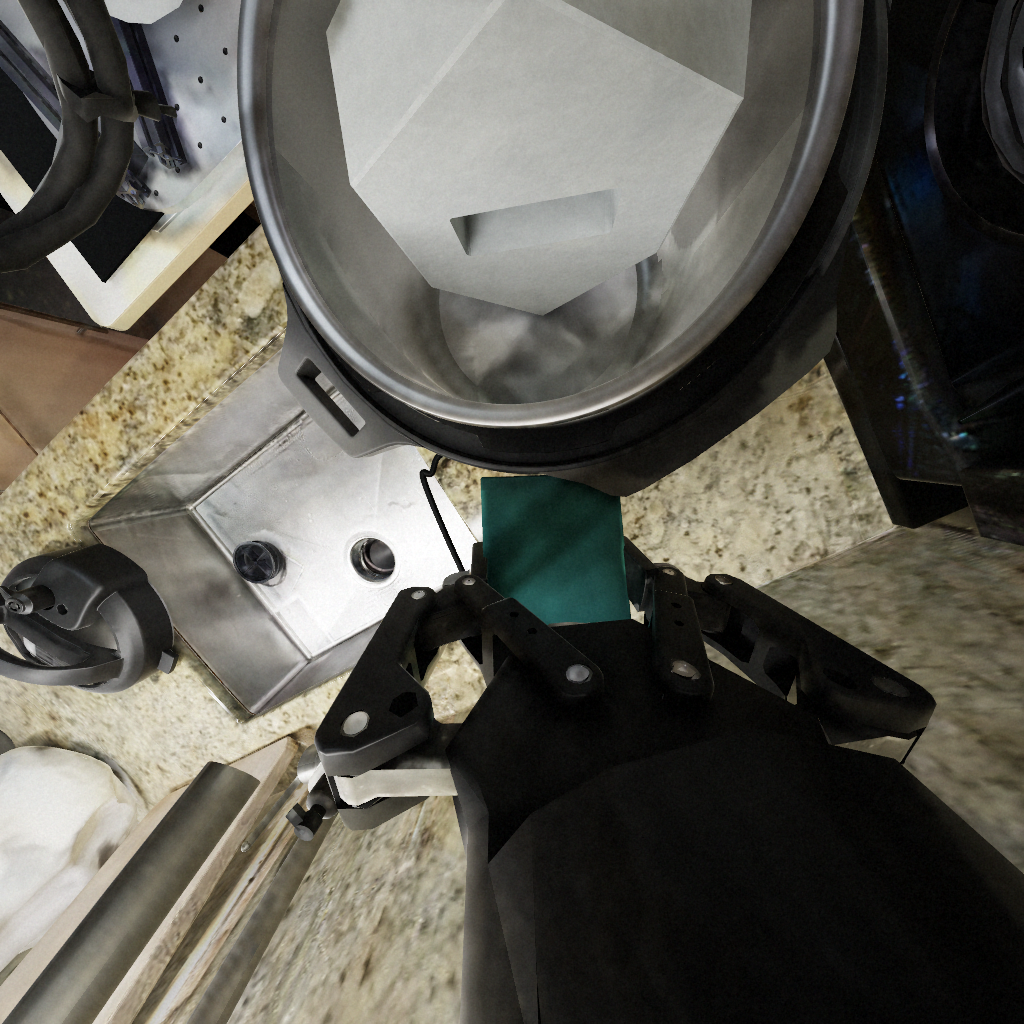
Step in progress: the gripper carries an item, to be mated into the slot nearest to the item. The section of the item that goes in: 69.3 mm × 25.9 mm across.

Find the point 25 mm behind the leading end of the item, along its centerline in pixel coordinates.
(549,525)
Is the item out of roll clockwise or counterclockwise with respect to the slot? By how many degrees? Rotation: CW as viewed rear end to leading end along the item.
11° clockwise
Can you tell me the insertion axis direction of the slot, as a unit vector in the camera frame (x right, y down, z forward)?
[-0.07, -0.97, -0.22]
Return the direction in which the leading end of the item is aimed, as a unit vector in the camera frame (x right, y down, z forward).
[-0.05, -0.99, 0.08]
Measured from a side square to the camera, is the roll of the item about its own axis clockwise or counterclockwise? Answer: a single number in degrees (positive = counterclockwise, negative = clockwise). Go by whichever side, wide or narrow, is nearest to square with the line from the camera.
-9
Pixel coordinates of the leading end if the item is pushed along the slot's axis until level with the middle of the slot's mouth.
(535,226)
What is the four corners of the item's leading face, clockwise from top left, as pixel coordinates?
(480,476), (619,470), (602,480), (483,485)
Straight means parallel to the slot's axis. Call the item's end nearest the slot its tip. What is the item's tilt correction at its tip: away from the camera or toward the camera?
The tip needs 18° toward the camera.
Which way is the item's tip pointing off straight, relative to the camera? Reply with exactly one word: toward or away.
away
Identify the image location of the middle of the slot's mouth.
(534,226)
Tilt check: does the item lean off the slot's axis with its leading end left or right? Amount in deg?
1° left
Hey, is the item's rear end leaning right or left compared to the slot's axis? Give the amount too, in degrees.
1° right
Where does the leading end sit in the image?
(546,478)
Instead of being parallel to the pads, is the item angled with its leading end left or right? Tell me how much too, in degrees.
0°
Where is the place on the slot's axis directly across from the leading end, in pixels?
(545,478)
